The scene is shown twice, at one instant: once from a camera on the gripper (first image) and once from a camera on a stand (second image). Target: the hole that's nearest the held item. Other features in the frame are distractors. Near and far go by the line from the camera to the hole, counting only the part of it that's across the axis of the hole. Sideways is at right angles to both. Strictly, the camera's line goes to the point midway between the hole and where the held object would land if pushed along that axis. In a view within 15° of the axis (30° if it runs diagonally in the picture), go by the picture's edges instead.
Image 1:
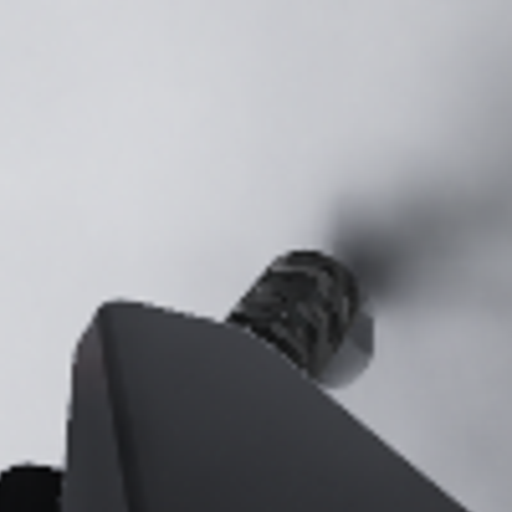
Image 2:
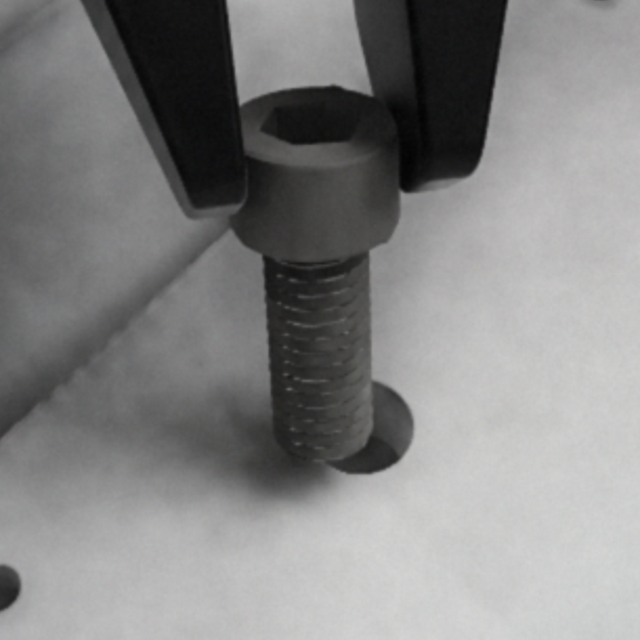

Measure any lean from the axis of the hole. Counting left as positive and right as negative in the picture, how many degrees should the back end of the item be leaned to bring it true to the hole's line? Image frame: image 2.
-3.1°

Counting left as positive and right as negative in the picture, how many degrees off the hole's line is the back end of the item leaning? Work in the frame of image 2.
3.1°

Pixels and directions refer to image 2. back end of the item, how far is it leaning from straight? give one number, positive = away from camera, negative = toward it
+19.7°

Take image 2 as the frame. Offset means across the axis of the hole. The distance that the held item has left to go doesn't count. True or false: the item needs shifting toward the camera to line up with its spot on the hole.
False

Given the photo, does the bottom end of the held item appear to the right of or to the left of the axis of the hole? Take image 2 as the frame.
Left
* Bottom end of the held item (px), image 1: [311, 295]
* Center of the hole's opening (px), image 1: [325, 333]
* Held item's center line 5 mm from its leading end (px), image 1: [290, 323]
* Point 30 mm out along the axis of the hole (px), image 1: [67, 426]
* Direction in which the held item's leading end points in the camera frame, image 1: [0.34, -0.24, 0.91]
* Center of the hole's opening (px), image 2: [359, 425]
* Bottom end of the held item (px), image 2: [323, 431]
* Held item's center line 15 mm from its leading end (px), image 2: [316, 277]
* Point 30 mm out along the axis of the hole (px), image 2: [372, 197]
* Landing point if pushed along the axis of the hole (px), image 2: [322, 450]
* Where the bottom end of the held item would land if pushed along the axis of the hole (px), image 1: [333, 287]
